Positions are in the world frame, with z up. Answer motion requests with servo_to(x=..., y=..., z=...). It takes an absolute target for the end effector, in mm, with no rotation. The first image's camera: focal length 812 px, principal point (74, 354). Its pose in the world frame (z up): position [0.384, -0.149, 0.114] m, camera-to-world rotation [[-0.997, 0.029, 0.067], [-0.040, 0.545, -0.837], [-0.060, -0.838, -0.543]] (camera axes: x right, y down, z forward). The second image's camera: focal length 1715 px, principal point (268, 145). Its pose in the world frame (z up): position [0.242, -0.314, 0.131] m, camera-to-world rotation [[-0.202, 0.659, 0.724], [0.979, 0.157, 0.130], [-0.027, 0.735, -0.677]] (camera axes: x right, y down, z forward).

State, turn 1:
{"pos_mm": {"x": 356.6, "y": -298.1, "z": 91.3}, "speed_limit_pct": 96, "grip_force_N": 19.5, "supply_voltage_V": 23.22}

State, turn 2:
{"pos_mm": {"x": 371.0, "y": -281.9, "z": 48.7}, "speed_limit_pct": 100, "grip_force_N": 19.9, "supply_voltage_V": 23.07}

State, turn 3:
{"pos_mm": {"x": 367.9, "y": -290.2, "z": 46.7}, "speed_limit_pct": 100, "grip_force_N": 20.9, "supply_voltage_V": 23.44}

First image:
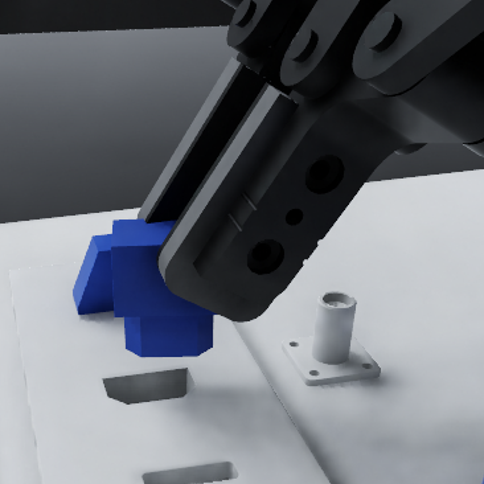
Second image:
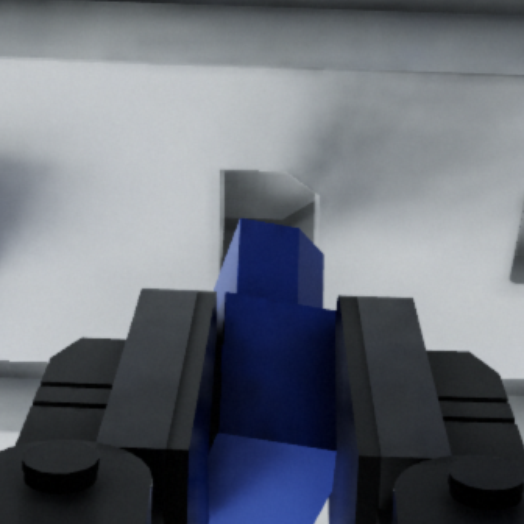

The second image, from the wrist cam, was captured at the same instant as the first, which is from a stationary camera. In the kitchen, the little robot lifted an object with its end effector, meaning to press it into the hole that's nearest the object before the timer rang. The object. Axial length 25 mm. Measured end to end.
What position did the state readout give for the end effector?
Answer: {"x": 367.9, "y": -290.2, "z": 46.7}
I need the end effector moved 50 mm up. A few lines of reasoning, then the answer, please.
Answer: Now at {"x": 367.9, "y": -290.2, "z": 46.7}
Move by {"x": 0.0, "y": 0.0, "z": 50.0}
x: 367.9 + 0.0 = 367.9
y: -290.2 + 0.0 = -290.2
z: 46.7 + 50.0 = 96.7
Answer: servo_to(x=367.9, y=-290.2, z=96.7)
